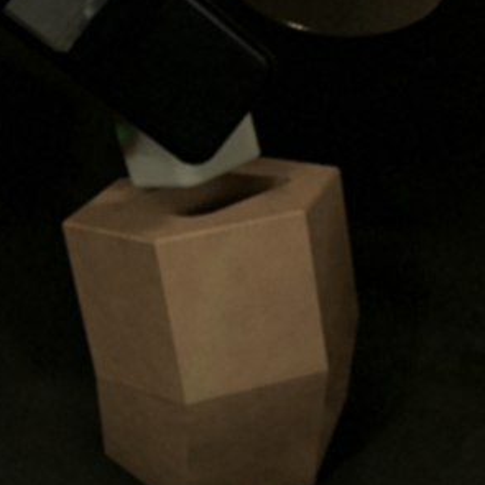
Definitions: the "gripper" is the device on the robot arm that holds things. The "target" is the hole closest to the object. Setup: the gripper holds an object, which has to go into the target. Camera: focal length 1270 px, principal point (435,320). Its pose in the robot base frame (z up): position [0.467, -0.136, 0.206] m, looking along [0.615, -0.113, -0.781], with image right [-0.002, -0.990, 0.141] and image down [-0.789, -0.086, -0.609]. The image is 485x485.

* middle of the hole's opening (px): (204,193)
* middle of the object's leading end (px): (197,172)
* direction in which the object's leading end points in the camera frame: [0.19, 0.91, 0.38]
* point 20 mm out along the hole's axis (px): (183,73)
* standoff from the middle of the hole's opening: 3.2 mm
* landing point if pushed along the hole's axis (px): (201,190)
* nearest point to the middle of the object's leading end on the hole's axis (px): (201,175)
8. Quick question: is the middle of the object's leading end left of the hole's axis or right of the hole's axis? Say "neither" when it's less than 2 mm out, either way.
neither
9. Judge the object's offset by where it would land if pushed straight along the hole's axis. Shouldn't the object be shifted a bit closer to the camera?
Yes
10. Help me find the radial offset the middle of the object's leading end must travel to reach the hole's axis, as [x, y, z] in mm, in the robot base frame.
[-1.5, -0.8, 1.1]
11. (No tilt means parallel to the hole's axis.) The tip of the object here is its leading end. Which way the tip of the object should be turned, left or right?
It should be turned to the left.
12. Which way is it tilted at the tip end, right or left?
right
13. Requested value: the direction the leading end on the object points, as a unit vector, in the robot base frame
[-0.48, -0.30, -0.82]
